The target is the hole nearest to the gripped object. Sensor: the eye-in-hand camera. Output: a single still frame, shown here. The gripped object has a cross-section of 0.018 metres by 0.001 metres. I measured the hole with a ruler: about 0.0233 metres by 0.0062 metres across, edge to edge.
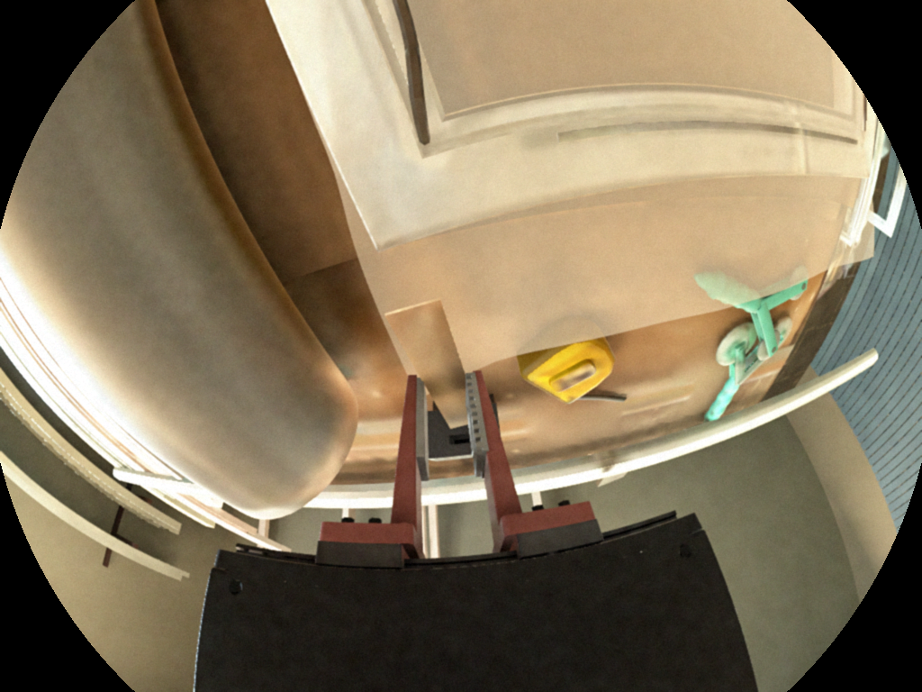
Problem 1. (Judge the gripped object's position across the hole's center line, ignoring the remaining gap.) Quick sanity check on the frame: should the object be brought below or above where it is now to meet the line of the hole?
Below
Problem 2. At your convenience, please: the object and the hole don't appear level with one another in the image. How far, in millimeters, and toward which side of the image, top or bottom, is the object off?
Toward the top, 5.2 mm
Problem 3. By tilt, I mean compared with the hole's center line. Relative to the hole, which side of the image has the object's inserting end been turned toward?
Right
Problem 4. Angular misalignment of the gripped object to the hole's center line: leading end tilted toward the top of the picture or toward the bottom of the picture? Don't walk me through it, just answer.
Down
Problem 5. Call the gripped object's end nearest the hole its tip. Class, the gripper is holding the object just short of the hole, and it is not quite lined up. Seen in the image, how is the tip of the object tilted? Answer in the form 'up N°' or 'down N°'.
down 12°
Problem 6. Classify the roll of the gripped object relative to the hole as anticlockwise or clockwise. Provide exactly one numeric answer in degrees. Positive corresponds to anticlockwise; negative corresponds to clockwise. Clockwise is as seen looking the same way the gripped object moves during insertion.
7
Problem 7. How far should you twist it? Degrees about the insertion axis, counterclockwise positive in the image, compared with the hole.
-7
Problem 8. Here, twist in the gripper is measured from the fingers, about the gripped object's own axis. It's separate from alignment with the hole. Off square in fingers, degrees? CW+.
-7°
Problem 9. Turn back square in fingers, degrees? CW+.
+7°
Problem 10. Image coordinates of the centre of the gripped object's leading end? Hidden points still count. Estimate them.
(465, 424)
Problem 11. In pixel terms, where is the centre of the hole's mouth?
(466, 438)
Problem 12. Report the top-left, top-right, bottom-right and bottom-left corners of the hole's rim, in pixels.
(448, 435), (483, 431), (484, 440), (449, 444)
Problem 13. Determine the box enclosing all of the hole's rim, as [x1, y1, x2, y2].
[448, 431, 484, 444]
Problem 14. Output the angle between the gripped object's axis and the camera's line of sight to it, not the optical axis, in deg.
22
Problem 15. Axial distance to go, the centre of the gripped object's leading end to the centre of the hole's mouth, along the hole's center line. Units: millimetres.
Hard to tell when looking along the axis: roughly 26 to 49 mm. A side view would settle it.
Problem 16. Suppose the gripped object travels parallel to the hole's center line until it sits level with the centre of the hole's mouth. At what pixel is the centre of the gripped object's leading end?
(469, 430)
